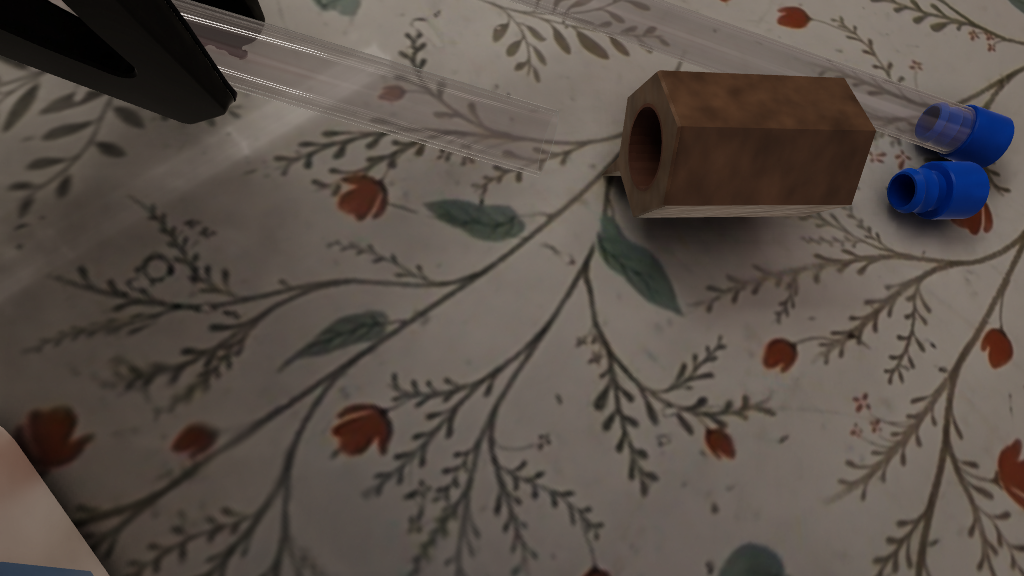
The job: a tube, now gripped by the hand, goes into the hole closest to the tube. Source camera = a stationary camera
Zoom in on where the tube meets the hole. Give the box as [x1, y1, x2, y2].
[330, 0, 760, 430]
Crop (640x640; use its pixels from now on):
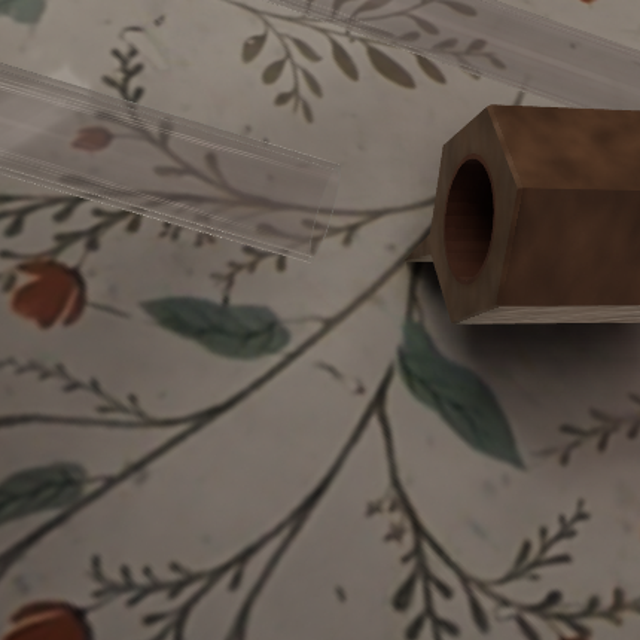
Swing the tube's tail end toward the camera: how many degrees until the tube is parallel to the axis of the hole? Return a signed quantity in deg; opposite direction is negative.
6
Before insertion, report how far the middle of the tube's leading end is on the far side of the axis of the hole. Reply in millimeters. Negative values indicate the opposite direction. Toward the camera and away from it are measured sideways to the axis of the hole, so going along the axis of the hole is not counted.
-3.4
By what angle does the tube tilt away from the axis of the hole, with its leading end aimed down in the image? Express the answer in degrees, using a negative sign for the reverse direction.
15
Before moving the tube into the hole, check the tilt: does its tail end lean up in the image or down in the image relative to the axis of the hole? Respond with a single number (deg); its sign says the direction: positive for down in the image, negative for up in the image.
-15
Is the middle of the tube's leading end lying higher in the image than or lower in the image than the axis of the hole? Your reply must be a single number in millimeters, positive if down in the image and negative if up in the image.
-0.5
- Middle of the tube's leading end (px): (324, 214)
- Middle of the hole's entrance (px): (467, 220)
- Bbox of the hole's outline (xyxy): [445, 158, 493, 280]
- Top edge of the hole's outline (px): (471, 158)
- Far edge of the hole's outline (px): (445, 219)
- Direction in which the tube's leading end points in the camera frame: [0.96, 0.24, 0.16]
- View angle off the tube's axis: 81 degrees
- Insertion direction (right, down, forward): [0.98, -0.03, 0.20]
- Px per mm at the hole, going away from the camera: 2.8
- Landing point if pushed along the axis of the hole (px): (478, 216)
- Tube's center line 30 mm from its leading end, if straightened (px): (95, 210)
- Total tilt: 16 degrees
